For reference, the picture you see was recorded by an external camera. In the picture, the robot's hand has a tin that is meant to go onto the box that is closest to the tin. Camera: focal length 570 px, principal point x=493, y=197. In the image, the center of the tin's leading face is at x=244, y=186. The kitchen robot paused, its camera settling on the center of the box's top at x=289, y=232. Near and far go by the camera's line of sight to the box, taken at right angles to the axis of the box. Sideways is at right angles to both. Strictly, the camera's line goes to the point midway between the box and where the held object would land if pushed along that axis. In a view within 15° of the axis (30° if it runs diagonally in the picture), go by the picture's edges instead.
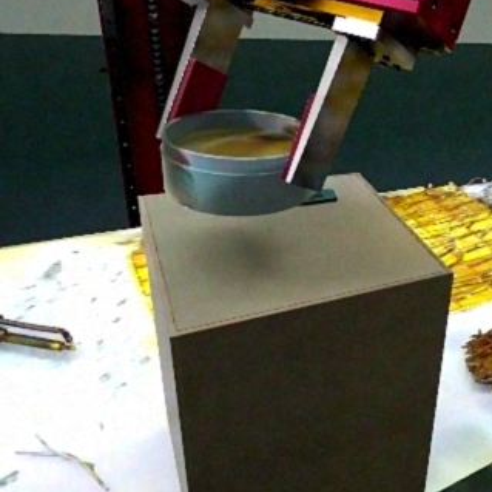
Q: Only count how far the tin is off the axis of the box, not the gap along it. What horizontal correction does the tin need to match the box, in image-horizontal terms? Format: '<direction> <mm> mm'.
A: right 22 mm

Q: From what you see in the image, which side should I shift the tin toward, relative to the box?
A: The right

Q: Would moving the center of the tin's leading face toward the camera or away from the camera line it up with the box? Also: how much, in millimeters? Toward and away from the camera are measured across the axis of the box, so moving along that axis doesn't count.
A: away, 8 mm

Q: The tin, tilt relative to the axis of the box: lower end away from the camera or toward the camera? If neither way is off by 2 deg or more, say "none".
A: none

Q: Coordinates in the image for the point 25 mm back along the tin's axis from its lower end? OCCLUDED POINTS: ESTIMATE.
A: x=243, y=139

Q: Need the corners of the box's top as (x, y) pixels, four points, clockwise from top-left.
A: x=136, y=195, x=359, y=172, x=455, y=272, x=168, y=338

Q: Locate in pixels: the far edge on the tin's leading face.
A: x=245, y=160

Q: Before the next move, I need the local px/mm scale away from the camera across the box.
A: 0.9

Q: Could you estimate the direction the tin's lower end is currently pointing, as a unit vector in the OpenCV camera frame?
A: [-0.15, 0.90, 0.40]

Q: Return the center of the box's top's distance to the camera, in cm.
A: 33.7 cm

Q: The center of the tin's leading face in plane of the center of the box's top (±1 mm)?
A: no

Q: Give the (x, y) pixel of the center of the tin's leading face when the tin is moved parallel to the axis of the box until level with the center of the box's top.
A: x=247, y=242
